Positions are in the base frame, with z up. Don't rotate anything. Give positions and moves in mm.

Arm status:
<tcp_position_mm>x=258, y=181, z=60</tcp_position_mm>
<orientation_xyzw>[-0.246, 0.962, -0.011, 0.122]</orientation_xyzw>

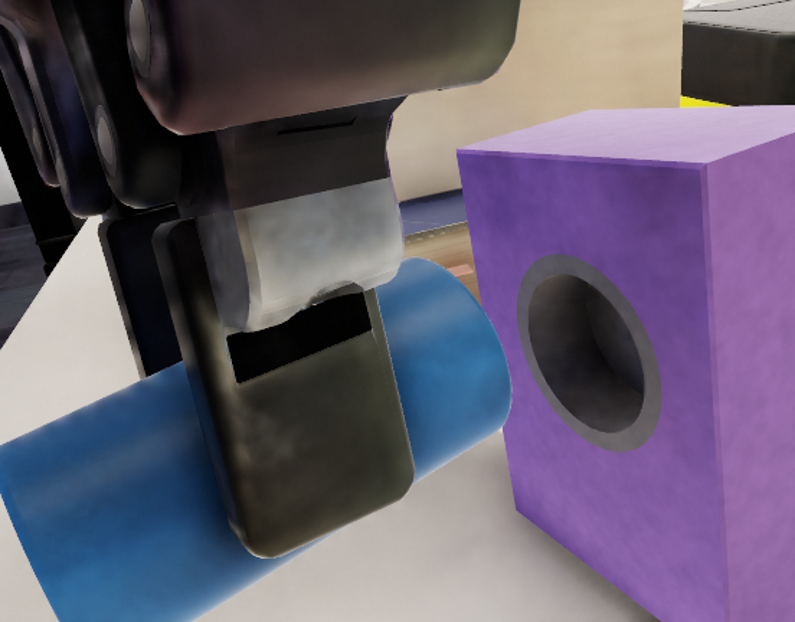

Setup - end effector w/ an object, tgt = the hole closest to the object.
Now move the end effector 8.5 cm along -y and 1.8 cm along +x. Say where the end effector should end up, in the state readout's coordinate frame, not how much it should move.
x=276, y=96, z=60
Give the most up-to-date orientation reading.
[-0.246, 0.962, -0.011, 0.122]
